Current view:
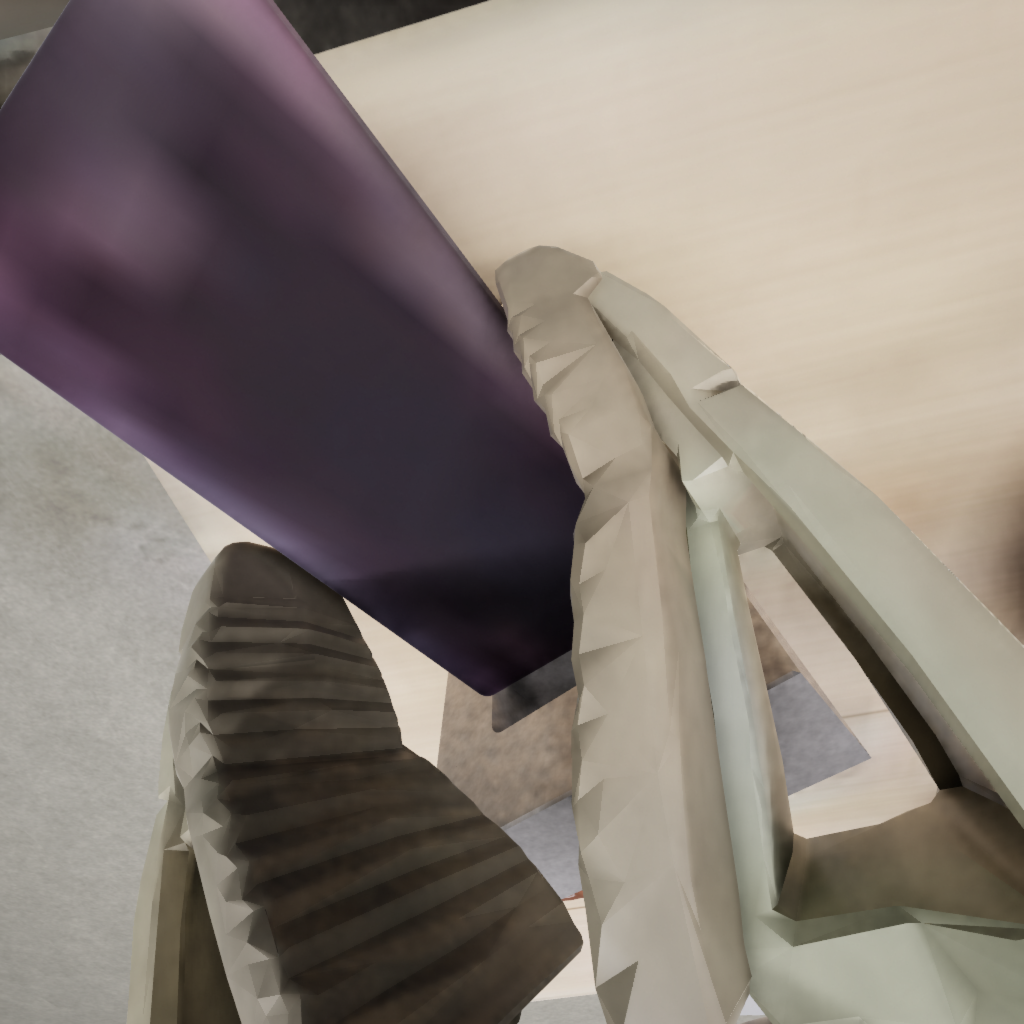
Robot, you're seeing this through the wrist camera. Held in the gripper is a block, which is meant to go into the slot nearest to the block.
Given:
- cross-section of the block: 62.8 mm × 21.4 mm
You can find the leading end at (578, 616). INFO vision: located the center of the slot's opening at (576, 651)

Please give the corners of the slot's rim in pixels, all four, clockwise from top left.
(492, 676), (660, 565), (686, 617), (491, 737)

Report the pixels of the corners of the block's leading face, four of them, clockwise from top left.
(485, 643), (667, 530), (698, 581), (488, 702)

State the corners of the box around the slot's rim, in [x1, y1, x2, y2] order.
[491, 565, 686, 737]

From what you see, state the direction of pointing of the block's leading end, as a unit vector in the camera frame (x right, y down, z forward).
[0.61, 0.63, 0.48]

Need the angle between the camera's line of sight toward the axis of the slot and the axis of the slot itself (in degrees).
52°

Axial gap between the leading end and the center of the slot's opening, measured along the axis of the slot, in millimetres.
12.4 mm

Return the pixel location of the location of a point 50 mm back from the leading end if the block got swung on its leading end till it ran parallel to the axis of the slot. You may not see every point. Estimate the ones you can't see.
(439, 486)

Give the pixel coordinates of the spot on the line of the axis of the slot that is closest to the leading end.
(548, 625)

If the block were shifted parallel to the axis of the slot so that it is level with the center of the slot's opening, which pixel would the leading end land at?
(606, 643)

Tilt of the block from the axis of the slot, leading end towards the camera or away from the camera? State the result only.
Away

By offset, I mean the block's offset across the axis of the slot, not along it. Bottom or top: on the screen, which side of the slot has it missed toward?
top

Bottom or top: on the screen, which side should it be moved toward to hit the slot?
bottom

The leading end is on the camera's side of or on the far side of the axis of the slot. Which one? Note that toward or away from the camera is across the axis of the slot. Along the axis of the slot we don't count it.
Camera's side

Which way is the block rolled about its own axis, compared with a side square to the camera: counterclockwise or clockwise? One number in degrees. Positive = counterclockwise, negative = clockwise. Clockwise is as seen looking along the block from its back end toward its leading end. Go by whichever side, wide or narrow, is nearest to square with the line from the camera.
-22
